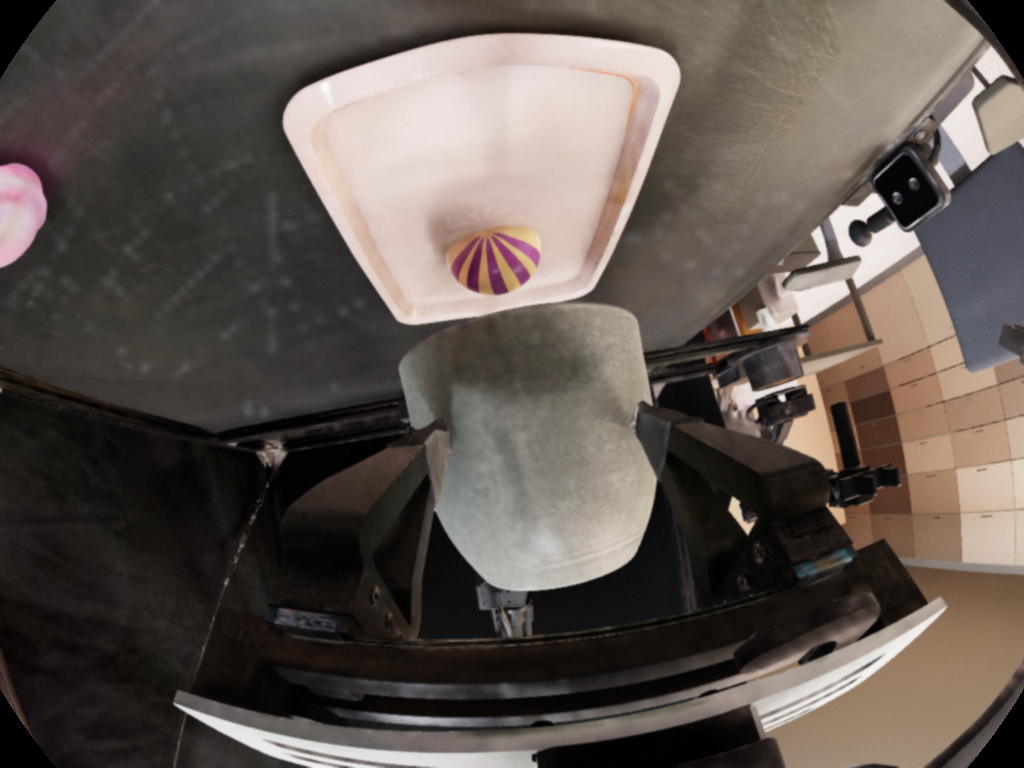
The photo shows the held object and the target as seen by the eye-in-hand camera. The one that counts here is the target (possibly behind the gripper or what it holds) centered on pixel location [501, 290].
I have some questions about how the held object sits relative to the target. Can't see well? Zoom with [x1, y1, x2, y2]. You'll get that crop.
[280, 180, 660, 560]
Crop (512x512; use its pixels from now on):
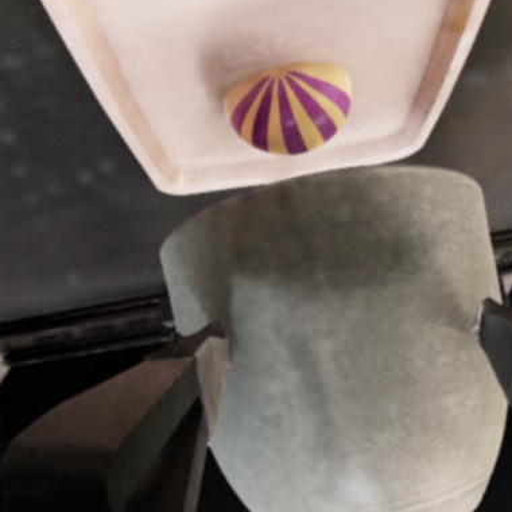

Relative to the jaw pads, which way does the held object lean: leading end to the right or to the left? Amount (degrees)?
left, 7.0 deg

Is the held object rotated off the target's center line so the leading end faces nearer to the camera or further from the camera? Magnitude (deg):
nearer, 1.3 deg

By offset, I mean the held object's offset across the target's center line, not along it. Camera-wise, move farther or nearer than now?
Farther

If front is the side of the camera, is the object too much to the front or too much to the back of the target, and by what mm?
Too much to the front, 8.9 mm.

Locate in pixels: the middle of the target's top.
(299, 148)

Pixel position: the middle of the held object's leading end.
(324, 230)

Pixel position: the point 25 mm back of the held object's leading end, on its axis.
(336, 293)

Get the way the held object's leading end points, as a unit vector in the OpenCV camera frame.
[-0.18, -0.96, 0.21]

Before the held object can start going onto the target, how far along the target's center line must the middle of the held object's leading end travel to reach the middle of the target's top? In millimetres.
41.0 mm

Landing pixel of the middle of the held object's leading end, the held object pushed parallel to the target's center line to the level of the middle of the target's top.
(304, 137)
